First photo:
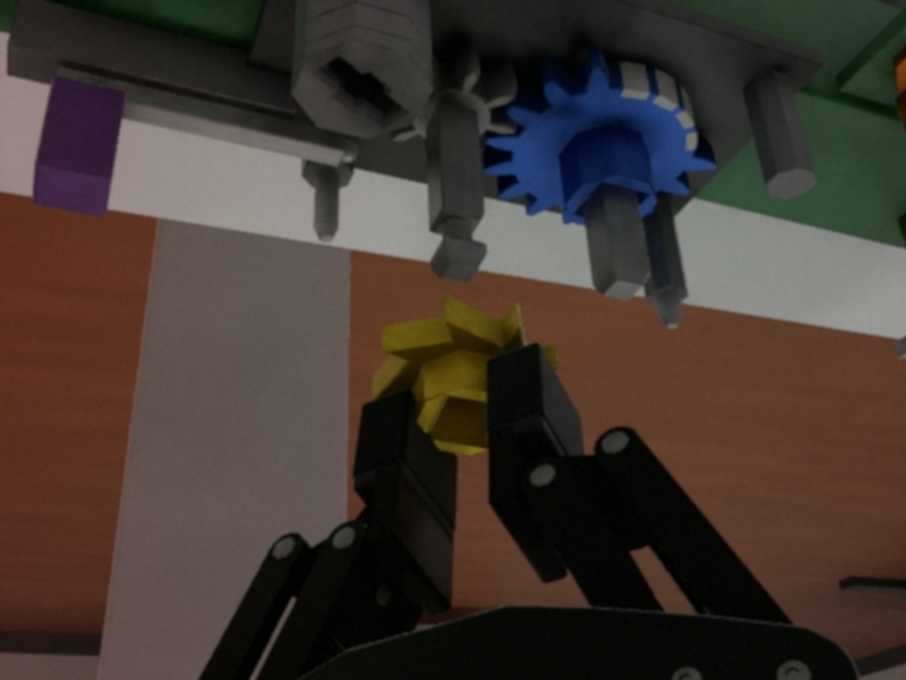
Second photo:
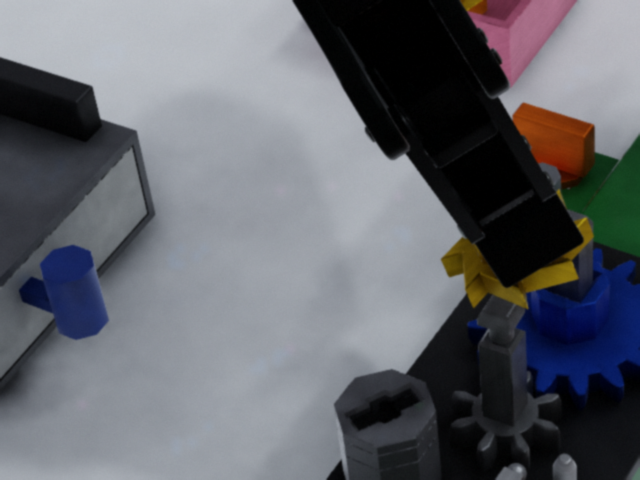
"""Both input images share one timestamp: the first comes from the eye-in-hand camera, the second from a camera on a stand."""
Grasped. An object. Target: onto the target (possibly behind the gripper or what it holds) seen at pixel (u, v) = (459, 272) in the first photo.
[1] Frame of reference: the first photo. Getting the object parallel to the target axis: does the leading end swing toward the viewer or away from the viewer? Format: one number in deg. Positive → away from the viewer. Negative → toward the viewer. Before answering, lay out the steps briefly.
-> If it were straight, the object would be seen about 62° from end-on
It's seen about 46° from end-on
Its tail end leans 62 - 46 = 16° toward the viewer, so its leading end points away from the viewer
Answer: -16
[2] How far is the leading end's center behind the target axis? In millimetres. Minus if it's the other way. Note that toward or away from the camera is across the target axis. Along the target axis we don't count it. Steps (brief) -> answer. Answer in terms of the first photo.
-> The first photo: leading end at [463, 359], target at [459, 272]
The second photo: leading end at [521, 257], target at [500, 304]
Let g be the gap along the axis, d the offset away from the first photo's camera, and s the offset to the right in the first photo
s ≈ -0.1 mm
In the first photo it looks 14.7 mm out along the axis: 0.84 g + 0.55 d = 14.7
In the second photo it looks 4.6 mm across the axis (right is positive): 0.99 d + 0.1 s = 4.6
Solving: g = 14.5 mm, d = 4.7 mm
Answer: 4.7
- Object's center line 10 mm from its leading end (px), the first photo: [465, 403]
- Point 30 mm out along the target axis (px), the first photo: [467, 432]
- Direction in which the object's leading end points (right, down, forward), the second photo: [0.36, 0.70, 0.62]
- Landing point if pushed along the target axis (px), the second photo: [522, 305]
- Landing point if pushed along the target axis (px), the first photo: [459, 287]
